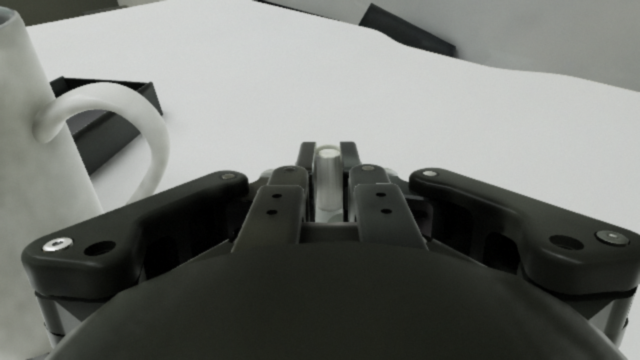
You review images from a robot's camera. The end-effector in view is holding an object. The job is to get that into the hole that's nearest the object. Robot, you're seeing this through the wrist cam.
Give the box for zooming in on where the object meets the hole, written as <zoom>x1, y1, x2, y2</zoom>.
<zoom>250, 140, 390, 280</zoom>
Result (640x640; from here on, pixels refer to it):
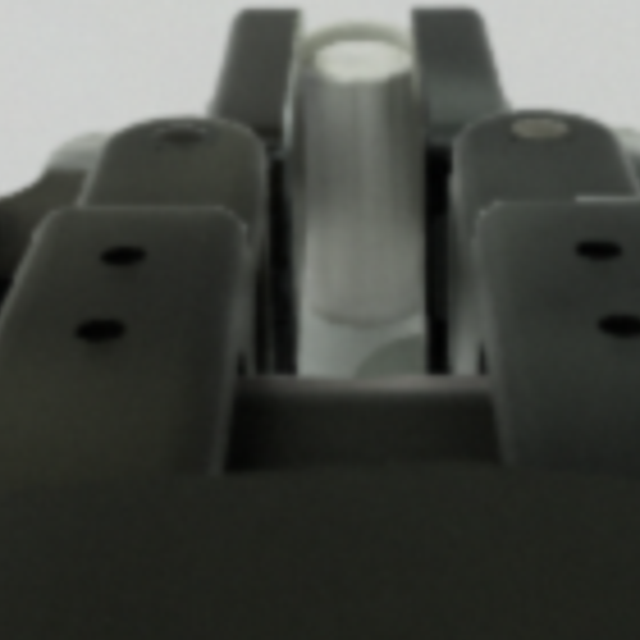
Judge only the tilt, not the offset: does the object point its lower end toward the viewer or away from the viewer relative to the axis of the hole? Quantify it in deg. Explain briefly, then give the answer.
If it were straight, the object would be seen about 49° from end-on
It's seen about 55° from end-on
Its tail end leans 55 - 49 = 6° away from the viewer, so its lower end points toward the viewer
So: Toward, 6°
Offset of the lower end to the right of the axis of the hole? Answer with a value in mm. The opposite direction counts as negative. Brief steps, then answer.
Lower end at [366, 289], hole at [437, 391]
Gap along the axis ≈ 12.3 mm
Pushed straight in, it lands at [369, 376]
Its miss has a component of 67.4 px to the left
Scale that way ≈ 9.35 px/mm
Offset = 67.4 / 9.35 = 7.2 mm
So: -7.2
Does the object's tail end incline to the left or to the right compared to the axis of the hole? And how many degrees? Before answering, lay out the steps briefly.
Lower end at [366, 289]
20 mm back along its center line: [360, 120]
If it were straight, that would be at [361, 131]
The difference has a component of 1.4 px to the left
At about 10.32 px/mm, that's 1.4 / 10.32 = 0.1 mm
Its tail end leans asin(0.1 / 20) = 0° that way
So: 0°
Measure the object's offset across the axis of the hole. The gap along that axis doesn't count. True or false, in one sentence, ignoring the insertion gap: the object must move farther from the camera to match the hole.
False, it must not move farther from the camera.
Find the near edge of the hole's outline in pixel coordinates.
[439, 454]
